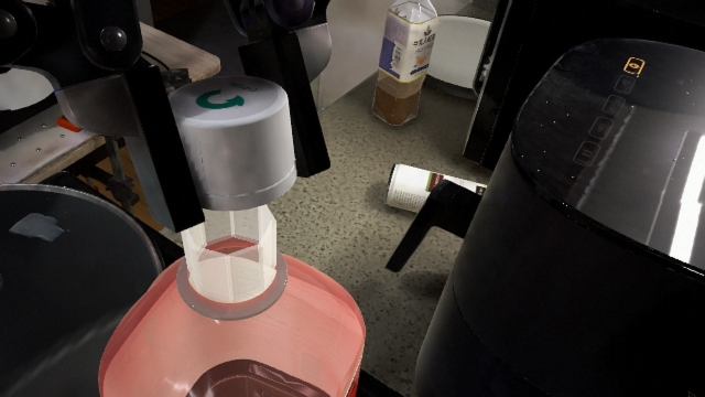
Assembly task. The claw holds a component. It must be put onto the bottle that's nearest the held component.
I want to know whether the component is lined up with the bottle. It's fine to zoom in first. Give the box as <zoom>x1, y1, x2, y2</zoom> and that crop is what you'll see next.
<zoom>110, 50, 350, 290</zoom>
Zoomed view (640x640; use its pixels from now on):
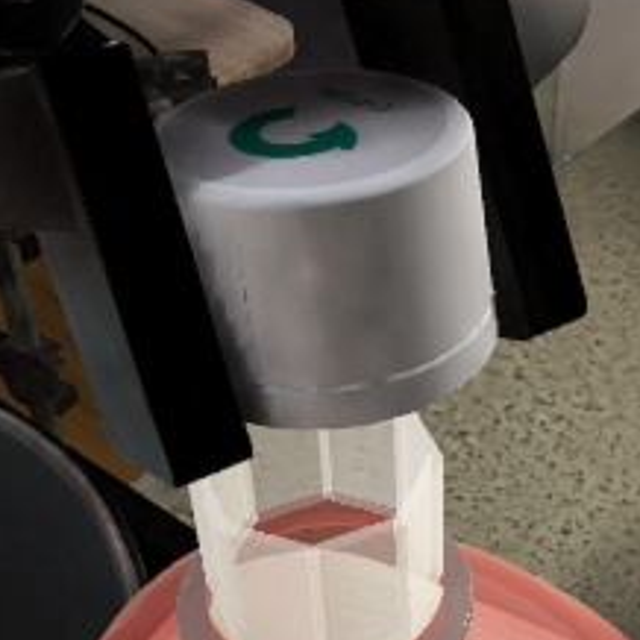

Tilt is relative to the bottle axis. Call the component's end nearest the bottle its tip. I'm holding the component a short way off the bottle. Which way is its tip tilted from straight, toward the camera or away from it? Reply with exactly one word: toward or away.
toward

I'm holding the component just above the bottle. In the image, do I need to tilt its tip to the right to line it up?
No

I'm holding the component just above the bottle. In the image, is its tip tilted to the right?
Yes

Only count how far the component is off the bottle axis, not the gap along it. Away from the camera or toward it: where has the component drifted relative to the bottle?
Away from it

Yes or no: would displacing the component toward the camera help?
Yes
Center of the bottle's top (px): (314, 459)
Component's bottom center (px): (338, 341)
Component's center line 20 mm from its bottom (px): (310, 157)
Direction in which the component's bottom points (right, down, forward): [0.01, 0.83, 0.56]
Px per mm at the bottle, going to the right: 9.8
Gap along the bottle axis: 13.8 mm
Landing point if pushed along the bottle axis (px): (343, 437)
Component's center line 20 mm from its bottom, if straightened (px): (330, 177)
